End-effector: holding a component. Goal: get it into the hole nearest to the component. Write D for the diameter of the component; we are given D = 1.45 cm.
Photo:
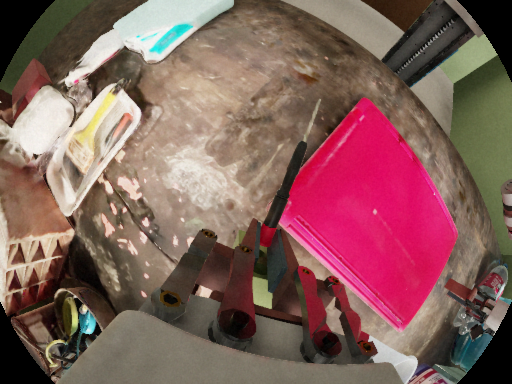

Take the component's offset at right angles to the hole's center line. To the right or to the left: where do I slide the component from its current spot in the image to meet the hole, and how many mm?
To the left, 1.6 mm
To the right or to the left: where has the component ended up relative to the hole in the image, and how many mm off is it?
To the right, 1.6 mm
